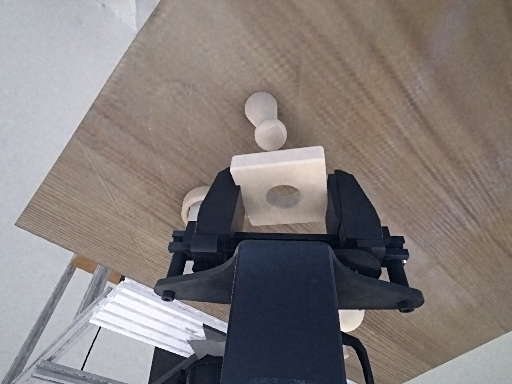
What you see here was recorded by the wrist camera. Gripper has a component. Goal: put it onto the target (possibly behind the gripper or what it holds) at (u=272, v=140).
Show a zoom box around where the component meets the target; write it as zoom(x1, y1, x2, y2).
zoom(180, 90, 350, 260)
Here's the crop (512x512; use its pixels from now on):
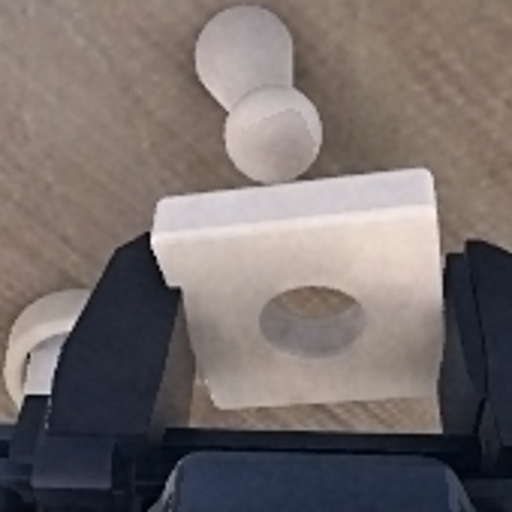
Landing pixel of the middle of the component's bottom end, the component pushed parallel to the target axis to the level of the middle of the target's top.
(283, 196)
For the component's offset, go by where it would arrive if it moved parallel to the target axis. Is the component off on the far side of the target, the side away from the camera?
Yes
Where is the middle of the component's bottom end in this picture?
(311, 279)
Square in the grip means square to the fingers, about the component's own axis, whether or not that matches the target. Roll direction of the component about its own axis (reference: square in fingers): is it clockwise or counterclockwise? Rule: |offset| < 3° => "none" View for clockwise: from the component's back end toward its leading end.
Counterclockwise
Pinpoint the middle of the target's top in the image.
(279, 153)
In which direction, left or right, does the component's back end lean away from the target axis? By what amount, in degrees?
Left, 14°
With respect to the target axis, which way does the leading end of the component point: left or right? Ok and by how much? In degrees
Right, 14°
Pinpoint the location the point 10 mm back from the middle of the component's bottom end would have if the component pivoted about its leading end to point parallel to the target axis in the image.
(322, 311)
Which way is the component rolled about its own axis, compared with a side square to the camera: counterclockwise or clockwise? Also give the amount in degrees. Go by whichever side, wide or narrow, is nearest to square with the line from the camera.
Counterclockwise, 9°
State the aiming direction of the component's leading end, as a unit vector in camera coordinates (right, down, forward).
[0.07, -0.74, 0.66]
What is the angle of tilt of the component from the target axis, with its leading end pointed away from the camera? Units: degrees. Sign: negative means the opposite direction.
-11
